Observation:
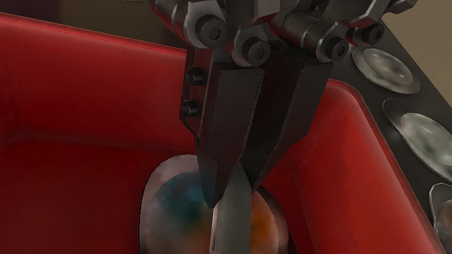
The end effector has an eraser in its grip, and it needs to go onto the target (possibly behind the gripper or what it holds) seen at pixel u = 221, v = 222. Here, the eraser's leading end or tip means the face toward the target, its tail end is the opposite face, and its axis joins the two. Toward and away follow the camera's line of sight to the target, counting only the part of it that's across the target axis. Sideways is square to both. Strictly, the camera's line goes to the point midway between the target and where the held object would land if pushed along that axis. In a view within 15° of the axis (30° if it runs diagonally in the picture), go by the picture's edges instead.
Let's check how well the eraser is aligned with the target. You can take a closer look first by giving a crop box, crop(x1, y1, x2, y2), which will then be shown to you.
crop(110, 54, 310, 254)
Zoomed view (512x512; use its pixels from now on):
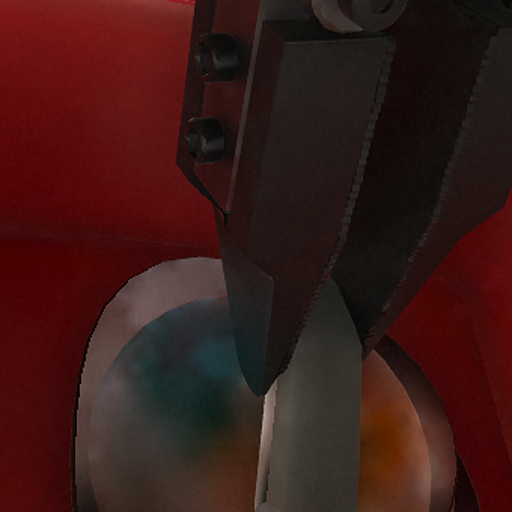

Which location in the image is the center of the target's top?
(284, 430)

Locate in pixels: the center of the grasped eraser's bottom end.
(301, 406)

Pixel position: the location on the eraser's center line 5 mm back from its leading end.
(314, 395)

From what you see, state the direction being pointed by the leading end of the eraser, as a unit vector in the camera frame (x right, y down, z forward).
[-0.35, 0.53, 0.77]

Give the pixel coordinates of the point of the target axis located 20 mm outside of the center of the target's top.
(327, 367)

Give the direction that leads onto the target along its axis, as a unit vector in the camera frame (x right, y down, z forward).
[-0.31, 0.64, 0.70]

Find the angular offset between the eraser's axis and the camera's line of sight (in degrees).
28°

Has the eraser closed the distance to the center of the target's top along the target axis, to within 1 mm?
No

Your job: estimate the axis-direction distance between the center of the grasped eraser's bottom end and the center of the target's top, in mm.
8.8 mm

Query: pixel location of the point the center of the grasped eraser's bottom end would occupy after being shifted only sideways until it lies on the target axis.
(301, 404)

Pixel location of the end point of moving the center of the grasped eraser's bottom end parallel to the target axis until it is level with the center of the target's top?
(284, 432)

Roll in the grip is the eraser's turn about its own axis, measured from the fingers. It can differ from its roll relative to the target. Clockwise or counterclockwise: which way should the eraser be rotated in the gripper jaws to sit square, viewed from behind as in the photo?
Counterclockwise

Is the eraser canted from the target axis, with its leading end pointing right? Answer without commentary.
No

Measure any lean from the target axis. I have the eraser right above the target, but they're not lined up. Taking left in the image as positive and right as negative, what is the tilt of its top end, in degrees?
-6°

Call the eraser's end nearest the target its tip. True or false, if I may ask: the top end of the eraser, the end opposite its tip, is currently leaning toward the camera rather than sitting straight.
True

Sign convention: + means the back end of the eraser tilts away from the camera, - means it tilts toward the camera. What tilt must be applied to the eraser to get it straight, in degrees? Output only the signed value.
+5
